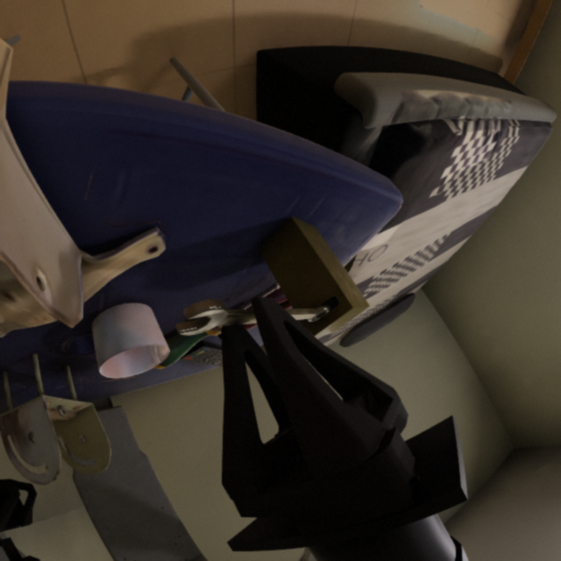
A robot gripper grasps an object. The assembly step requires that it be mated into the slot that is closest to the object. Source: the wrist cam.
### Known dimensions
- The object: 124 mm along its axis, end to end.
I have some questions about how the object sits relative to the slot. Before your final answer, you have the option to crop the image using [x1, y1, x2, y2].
[250, 270, 350, 370]
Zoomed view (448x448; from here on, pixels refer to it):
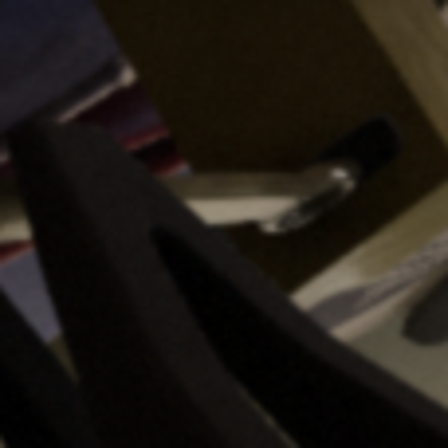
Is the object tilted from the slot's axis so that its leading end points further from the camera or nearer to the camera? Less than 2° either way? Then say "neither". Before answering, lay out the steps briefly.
If it were straight, the object would be seen about 26° from end-on
It's seen about 25° from end-on
Its tail end leans 26 - 25 = 1° nearer to the camera, so its leading end points further from the camera
Final answer: neither
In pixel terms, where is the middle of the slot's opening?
(342, 167)
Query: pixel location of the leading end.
(333, 193)
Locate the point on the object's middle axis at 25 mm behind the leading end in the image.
(260, 198)
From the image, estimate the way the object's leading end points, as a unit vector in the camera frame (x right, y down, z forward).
[0.56, 0.07, 0.83]
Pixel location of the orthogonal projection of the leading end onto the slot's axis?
(340, 167)
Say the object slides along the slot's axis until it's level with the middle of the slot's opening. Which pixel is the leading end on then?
(334, 193)
